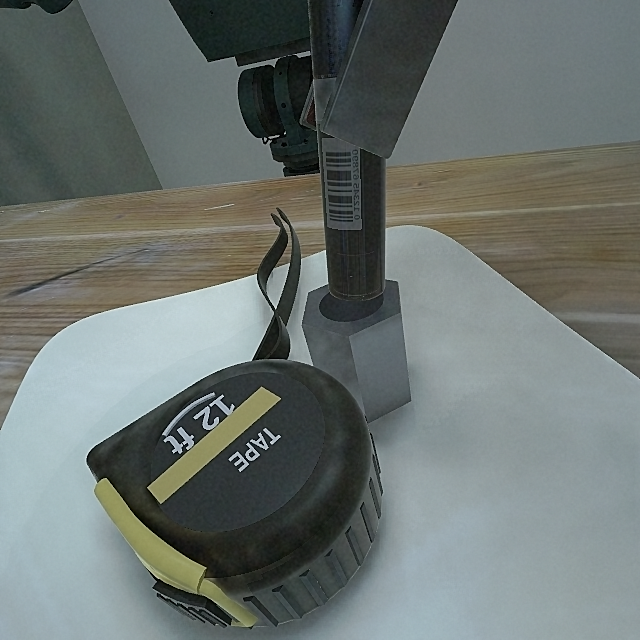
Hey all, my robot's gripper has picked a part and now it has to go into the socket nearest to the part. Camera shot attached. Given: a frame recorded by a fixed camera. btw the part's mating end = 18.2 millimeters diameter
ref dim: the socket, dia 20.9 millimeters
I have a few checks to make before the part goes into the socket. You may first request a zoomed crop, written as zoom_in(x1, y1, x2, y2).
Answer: zoom_in(220, 80, 500, 360)
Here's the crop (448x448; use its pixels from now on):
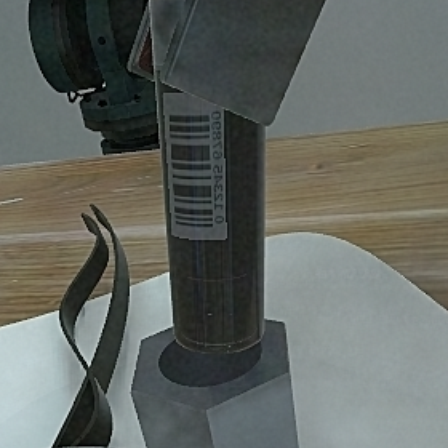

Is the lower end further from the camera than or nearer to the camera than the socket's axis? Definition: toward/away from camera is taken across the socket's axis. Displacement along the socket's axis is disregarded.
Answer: Further

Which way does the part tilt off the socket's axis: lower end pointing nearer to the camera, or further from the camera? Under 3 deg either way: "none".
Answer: Nearer

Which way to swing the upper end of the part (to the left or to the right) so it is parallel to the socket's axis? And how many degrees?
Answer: Left, 8 deg

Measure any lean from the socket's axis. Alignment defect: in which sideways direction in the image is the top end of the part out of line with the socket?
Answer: Right

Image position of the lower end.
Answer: (218, 336)

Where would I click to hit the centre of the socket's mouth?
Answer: (209, 354)

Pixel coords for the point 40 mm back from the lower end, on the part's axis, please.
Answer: (211, 127)

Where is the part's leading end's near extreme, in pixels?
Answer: (223, 356)

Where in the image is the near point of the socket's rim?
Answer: (214, 385)

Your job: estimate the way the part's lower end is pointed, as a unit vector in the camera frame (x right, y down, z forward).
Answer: [0.07, 0.87, 0.48]

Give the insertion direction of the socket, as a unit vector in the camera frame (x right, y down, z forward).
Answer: [0.20, 0.79, 0.58]

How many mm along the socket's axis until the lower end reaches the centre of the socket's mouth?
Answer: 2.0 mm

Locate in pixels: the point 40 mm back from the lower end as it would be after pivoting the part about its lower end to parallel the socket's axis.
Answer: (182, 138)

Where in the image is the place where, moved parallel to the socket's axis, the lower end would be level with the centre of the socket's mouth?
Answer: (220, 344)
